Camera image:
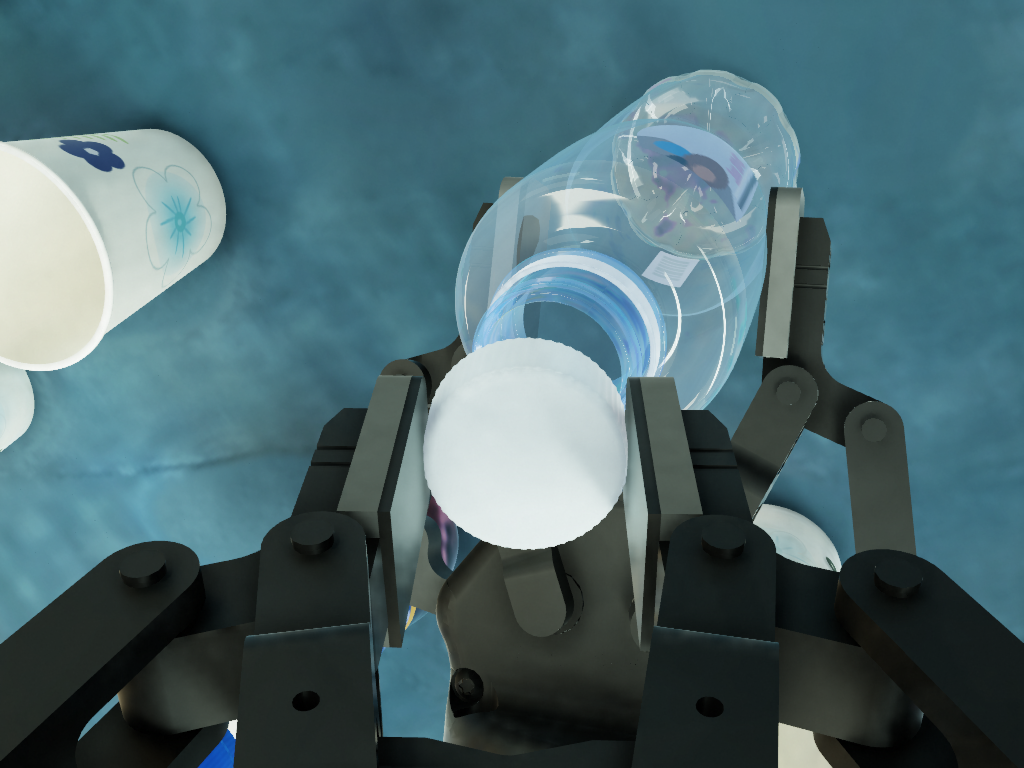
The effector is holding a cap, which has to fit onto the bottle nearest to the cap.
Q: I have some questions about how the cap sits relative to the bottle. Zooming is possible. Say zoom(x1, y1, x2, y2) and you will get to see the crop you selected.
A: zoom(360, 240, 720, 600)
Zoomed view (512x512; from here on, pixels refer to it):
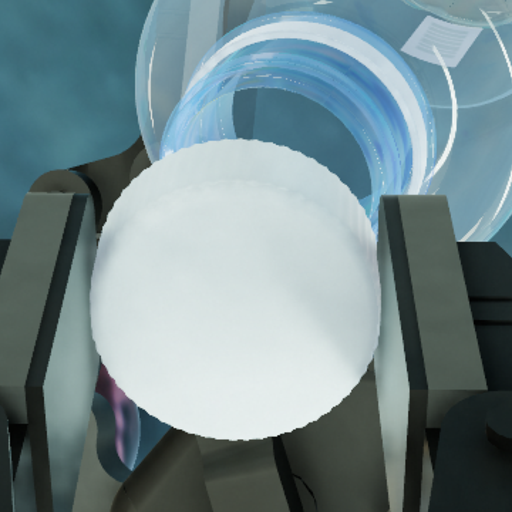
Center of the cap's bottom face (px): (237, 269)
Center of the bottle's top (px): (270, 186)
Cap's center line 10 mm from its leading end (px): (235, 311)
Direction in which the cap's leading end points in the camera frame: [0.04, -0.41, 0.91]
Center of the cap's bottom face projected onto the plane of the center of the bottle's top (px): (266, 229)
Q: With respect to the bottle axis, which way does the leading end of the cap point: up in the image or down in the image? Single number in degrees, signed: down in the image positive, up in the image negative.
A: -1
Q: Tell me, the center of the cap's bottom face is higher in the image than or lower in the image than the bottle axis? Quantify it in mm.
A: Lower, 6 mm
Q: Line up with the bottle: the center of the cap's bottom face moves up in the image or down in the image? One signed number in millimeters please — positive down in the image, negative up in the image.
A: -6
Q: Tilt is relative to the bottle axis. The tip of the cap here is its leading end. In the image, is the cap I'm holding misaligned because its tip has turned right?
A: No
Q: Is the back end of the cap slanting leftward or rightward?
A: It slants rightward.
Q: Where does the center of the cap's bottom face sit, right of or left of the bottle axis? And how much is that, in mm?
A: 0 mm
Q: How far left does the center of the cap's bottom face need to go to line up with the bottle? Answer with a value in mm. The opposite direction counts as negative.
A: 0
